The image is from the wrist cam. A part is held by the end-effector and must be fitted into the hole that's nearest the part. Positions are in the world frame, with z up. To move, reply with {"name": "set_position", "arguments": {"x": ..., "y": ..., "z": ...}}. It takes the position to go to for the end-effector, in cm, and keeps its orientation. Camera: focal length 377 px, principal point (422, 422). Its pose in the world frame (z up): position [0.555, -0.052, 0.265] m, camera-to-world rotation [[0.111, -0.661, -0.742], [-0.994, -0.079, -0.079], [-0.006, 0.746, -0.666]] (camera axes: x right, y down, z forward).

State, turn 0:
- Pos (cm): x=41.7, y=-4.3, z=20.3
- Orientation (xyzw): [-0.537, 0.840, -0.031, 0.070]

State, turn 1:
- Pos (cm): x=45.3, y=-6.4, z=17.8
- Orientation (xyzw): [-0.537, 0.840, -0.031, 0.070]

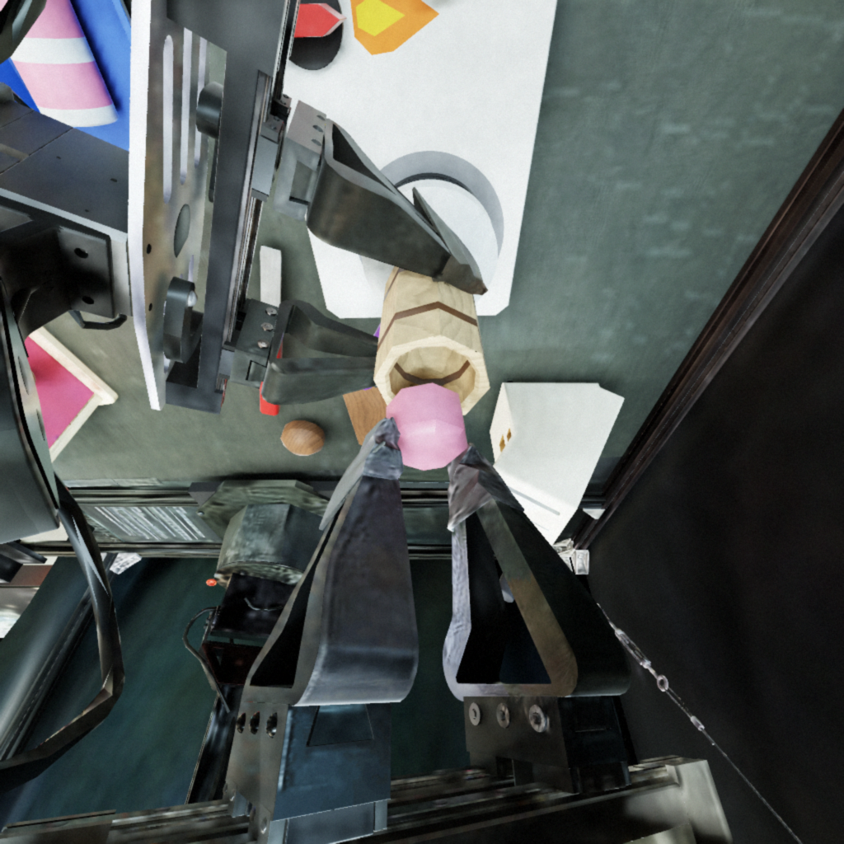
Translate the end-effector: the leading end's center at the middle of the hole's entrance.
{"name": "set_position", "arguments": {"x": 45.7, "y": -6.7, "z": 17.2}}
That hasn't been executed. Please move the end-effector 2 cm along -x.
{"name": "set_position", "arguments": {"x": 43.3, "y": -6.4, "z": 17.8}}
